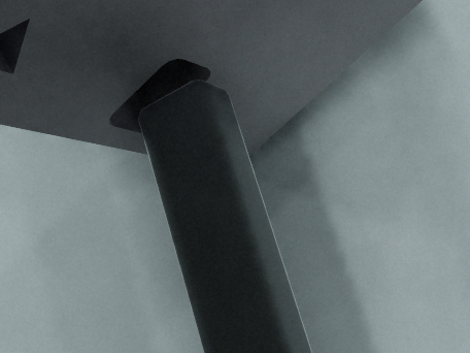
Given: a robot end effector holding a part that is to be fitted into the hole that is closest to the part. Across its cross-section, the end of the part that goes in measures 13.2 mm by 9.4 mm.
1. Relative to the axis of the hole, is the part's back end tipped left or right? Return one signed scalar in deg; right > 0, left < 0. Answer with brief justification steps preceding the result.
Leading end at [180, 97]
30 mm back along its center line: [235, 278]
If it were straight, that would be at [279, 253]
The difference has a component of 50.9 px left
At about 6.97 px/mm, that's 50.9 / 6.97 = 7.3 mm
Its back end leans asin(7.3 / 30) = 14° that way, so its leading end points right
=> -14
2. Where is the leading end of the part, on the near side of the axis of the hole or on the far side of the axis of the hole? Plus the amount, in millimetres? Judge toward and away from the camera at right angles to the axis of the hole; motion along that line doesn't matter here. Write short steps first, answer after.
Leading end at [180, 97], hole at [160, 97]
Gap along the axis ≈ 3.6 mm
Pushed straight in, it lands at [170, 80]
Its miss has a component of 9.2 px to the near side
Scale that way ≈ 3.14 px/mm
Offset = 9.2 / 3.14 = 2.9 mm
=> near side, 2.9 mm
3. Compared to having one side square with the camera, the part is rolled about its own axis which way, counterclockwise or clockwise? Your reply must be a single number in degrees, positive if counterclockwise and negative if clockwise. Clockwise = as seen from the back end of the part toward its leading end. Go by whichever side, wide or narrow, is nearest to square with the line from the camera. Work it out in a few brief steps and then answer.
Across its leading end, its midline runs from [149, 116] to [213, 78]
Square to the camera, that would run from [140, 109] to [220, 85]
So it's rolled about 30° counterclockwise
=> 30
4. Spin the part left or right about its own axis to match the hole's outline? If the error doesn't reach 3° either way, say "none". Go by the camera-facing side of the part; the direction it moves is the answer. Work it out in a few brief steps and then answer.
Across its leading end, its midline runs from [149, 116] to [213, 78]
Matched to the hole, that would run from [149, 116] to [213, 78]
So it's rolled about 0°
=> none
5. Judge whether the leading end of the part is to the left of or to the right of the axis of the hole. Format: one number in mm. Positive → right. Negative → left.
2.6
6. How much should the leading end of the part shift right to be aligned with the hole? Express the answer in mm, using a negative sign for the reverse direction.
-2.6
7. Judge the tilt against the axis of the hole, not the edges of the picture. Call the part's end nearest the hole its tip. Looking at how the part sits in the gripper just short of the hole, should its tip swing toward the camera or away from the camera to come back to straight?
Its tip should swing 3° away from the camera.
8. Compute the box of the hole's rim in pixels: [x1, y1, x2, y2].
[102, 55, 216, 134]
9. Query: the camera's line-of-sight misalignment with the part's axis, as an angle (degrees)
65°
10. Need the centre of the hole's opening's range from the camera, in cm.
16.7 cm
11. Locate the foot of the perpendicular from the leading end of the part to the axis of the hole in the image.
[171, 114]
